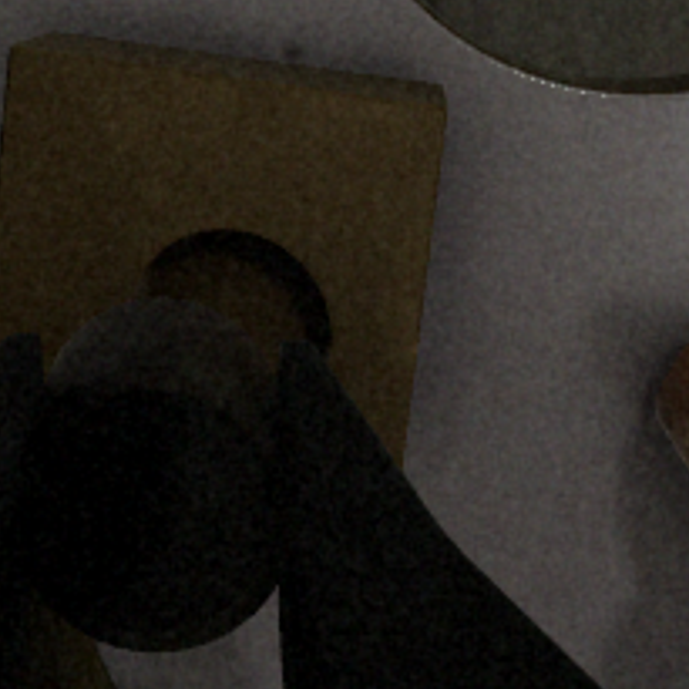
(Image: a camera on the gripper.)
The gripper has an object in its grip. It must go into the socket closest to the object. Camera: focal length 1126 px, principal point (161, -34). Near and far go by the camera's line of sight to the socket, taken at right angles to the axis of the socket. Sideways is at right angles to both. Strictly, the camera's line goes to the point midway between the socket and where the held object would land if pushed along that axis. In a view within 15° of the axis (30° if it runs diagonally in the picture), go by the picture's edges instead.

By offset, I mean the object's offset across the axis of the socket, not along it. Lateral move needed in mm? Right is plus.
2.8 mm
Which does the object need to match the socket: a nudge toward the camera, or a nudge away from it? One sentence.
It needs a nudge away from the camera.
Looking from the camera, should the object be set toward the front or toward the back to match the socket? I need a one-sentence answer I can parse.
It should be set toward the back.
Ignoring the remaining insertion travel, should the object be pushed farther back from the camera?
Yes.
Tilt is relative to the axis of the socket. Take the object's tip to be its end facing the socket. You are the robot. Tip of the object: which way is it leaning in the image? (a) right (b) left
b
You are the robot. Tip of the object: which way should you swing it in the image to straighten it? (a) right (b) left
a
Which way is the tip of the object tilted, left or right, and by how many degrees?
Left, 9 degrees
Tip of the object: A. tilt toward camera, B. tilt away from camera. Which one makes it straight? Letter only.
A
